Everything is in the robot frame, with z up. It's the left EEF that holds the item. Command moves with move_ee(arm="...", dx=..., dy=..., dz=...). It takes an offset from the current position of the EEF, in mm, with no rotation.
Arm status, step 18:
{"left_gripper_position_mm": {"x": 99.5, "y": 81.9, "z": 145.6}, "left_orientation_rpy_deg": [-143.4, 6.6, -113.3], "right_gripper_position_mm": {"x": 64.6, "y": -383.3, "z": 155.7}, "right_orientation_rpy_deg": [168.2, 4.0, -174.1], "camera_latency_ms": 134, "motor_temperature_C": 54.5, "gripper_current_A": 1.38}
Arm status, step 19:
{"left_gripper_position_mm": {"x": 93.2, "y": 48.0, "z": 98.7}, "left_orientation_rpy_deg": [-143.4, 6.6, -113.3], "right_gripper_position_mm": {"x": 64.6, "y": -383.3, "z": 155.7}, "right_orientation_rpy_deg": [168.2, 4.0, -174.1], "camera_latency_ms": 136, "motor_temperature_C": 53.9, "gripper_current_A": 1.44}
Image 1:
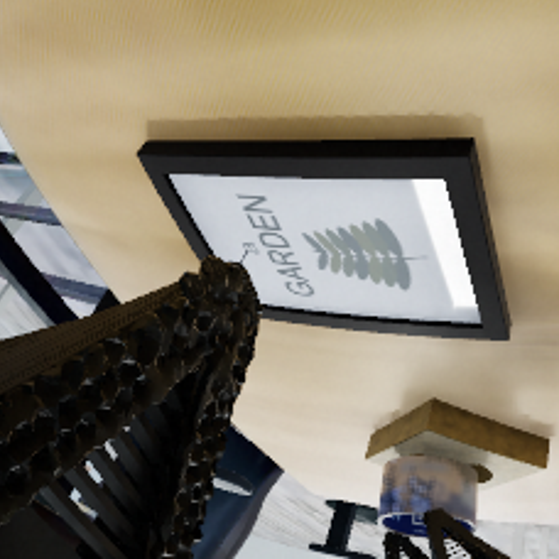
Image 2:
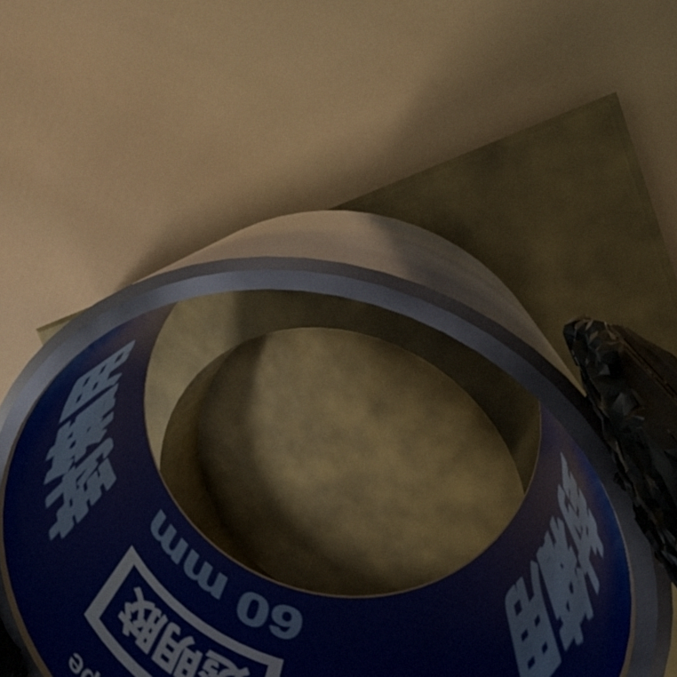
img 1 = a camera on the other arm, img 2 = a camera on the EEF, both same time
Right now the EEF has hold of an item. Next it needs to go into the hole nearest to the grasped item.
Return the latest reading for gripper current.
1.44 A
